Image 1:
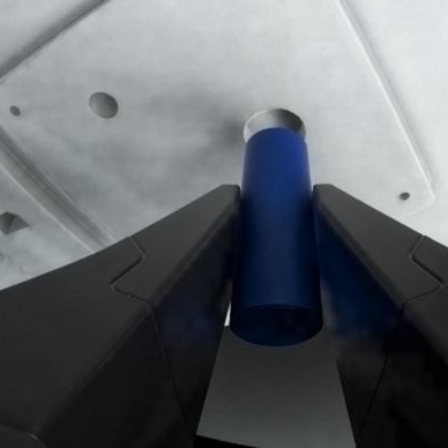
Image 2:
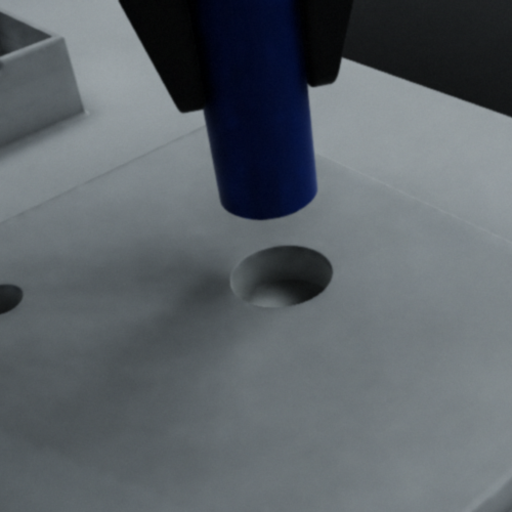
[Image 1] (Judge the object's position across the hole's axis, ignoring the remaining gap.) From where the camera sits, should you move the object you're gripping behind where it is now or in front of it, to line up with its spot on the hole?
Behind
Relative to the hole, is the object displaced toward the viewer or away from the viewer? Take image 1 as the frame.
Toward the viewer
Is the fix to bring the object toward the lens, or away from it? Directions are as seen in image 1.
Away from the lens, 4 mm.
